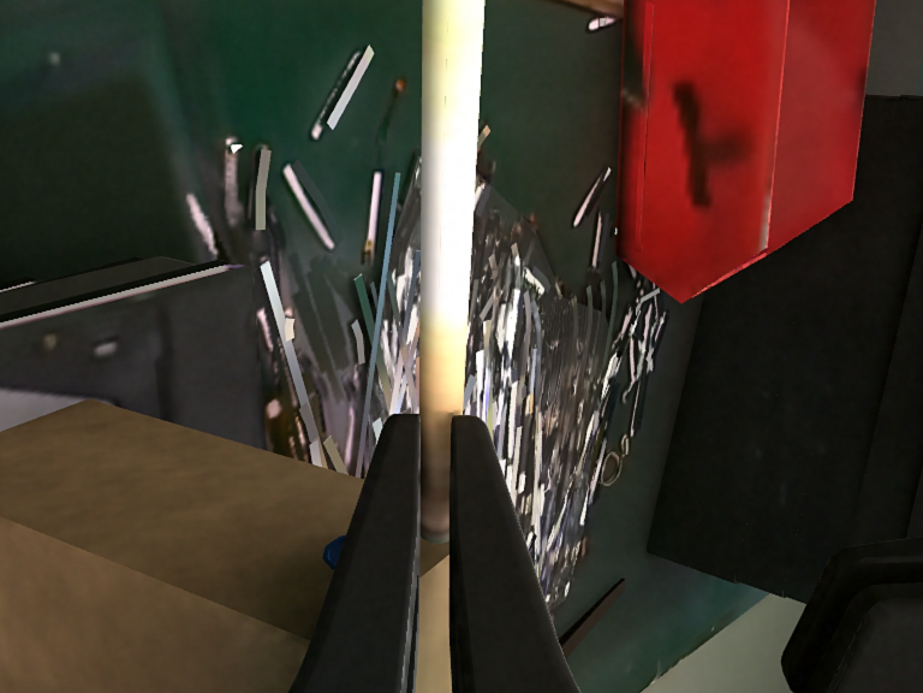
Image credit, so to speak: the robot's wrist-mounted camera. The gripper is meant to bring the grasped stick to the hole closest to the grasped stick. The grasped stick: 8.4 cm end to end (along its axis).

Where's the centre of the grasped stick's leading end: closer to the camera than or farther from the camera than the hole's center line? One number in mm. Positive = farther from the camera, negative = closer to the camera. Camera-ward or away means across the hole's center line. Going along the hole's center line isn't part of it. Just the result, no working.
-1

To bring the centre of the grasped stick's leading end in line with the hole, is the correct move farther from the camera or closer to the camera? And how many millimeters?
1 mm farther

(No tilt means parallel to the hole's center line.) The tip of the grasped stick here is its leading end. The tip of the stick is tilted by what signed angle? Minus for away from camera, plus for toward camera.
-25°

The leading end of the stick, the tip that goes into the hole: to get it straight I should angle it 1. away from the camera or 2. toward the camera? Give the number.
2

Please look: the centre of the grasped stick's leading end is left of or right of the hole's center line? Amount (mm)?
8 mm right

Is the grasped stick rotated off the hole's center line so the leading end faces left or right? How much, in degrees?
0°

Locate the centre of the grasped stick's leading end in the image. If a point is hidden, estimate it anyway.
(437, 527)

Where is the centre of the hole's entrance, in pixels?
(368, 552)

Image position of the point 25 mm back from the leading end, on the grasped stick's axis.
(441, 381)

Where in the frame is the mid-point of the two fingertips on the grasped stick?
(435, 439)

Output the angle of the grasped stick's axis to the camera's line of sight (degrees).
37

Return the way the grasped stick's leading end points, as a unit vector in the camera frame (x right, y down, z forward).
[-0.03, 0.72, 0.69]

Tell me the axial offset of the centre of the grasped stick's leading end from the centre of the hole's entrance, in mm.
4

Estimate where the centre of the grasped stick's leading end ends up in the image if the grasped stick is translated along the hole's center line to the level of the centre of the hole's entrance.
(437, 556)
